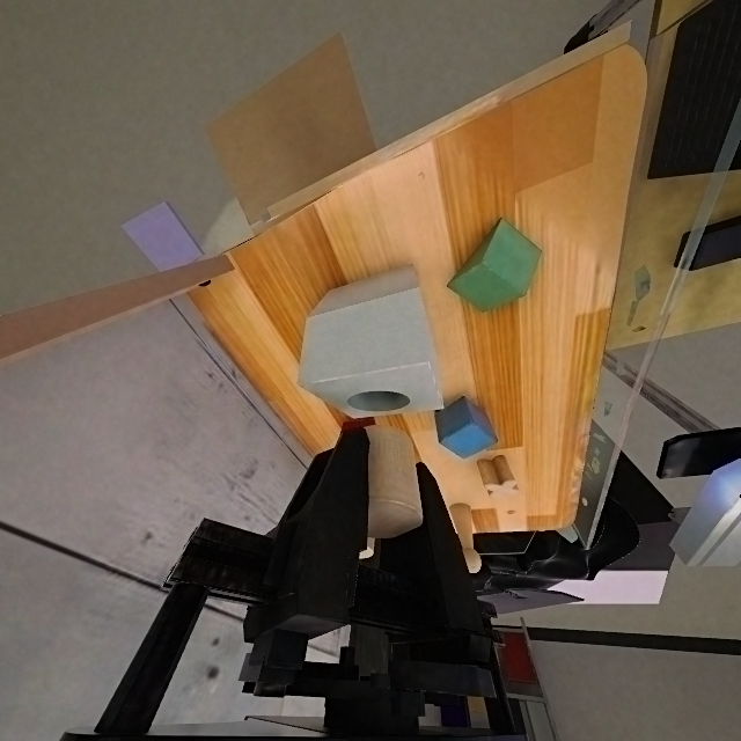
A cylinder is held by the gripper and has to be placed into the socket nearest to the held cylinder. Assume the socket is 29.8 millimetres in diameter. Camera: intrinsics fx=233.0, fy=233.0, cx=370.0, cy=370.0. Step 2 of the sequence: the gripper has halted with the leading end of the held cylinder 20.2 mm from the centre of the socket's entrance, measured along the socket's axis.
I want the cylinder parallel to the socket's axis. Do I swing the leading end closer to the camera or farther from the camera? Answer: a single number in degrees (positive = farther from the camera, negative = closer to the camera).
-28
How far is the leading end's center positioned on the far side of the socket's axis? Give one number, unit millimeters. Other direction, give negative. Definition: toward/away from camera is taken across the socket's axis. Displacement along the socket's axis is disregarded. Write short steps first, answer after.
Leading end at (379, 446), socket at (378, 402)
Gap along the axis ≈ 20.2 mm
Pushed straight in, it lands at (378, 402)
Its miss has a component of 0.1 px farther from the camera
Scale that way ≈ 0.68 px/mm
Offset = 0.1 / 0.68 = 0.1 mm
Answer: 0.1
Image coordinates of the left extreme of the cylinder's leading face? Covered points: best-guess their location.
(346, 446)
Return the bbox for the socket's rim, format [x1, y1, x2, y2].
[347, 390, 410, 411]
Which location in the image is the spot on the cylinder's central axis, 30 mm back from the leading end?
(379, 521)
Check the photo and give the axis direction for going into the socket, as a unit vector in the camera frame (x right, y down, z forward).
[0.00, -0.89, 0.45]
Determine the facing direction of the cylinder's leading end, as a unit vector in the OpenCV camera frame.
[0.03, -0.58, 0.81]
